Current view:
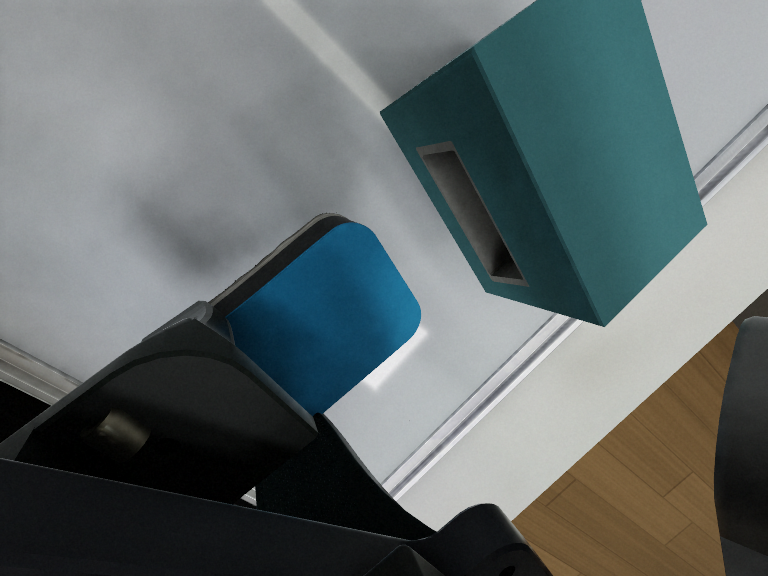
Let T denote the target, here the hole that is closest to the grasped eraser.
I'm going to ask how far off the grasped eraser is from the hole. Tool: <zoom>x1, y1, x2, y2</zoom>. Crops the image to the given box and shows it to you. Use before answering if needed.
<zoom>190, 80, 550, 440</zoom>
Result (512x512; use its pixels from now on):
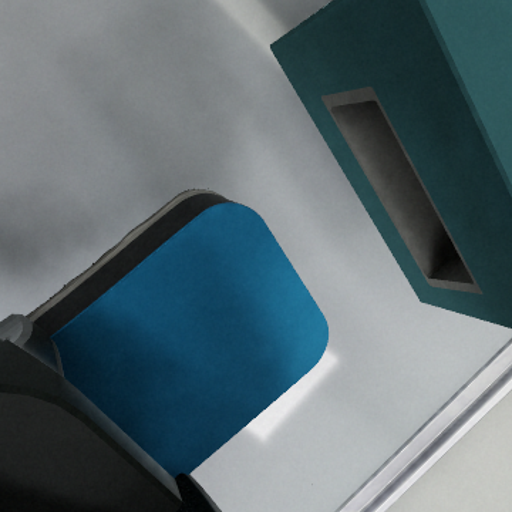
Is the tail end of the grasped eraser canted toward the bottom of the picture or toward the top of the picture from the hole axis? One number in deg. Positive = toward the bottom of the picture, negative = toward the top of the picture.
0
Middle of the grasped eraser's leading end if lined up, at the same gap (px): (302, 282)
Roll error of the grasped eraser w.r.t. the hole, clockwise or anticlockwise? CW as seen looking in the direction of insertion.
Clockwise
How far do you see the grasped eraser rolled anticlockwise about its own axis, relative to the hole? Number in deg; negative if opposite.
-10
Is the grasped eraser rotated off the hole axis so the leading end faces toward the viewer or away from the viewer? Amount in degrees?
Toward, 1°
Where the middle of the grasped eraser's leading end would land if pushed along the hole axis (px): (382, 177)
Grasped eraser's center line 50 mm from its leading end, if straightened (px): (112, 398)
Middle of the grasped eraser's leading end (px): (281, 260)
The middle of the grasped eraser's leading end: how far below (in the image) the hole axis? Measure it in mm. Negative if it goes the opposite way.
-7.3
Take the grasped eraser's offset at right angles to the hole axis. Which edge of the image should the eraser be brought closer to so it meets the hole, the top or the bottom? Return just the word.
bottom
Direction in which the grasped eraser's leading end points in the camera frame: [0.76, -0.63, 0.17]
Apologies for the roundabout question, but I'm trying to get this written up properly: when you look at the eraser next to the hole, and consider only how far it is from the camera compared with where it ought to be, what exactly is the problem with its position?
It's too far from the camera
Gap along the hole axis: 33.5 mm
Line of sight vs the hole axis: 63°
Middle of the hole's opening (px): (403, 198)
